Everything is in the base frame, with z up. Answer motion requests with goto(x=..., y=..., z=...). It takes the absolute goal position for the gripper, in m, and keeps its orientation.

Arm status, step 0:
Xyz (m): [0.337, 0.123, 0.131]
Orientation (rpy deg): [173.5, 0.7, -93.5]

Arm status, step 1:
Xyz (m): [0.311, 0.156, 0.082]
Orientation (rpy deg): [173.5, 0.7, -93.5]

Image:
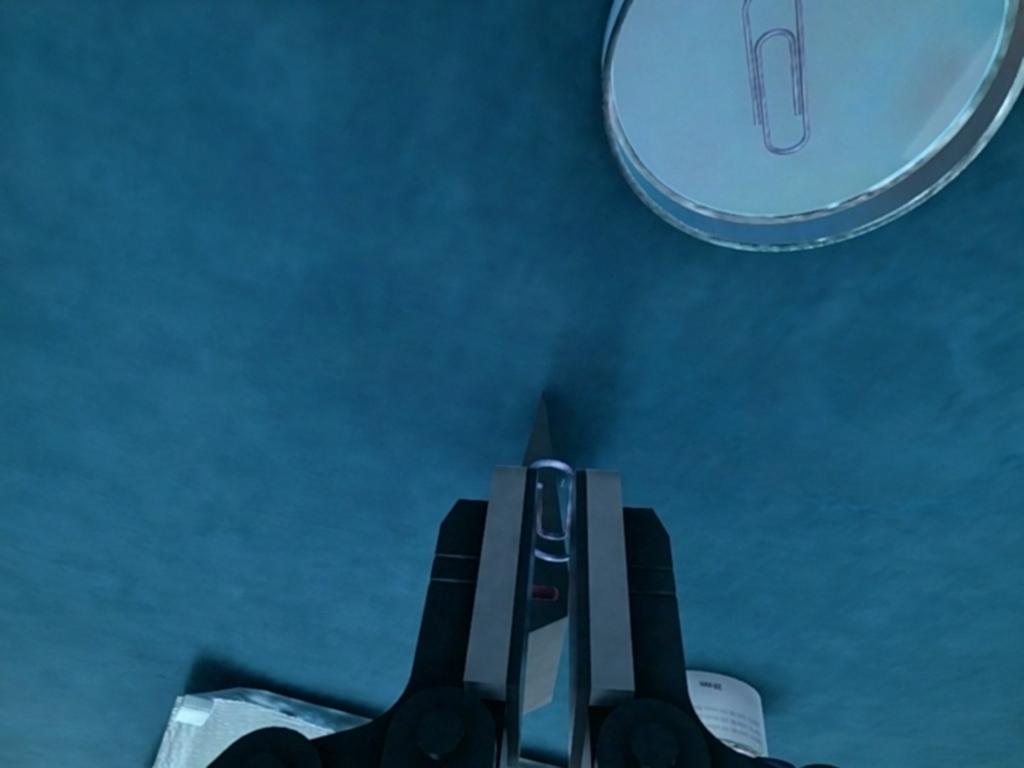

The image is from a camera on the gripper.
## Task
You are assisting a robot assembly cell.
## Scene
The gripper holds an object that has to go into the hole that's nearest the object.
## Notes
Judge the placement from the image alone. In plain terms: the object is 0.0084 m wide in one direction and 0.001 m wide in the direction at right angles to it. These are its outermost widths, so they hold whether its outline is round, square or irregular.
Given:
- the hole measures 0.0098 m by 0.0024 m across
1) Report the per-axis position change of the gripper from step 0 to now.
[-0.026, 0.033, -0.049]
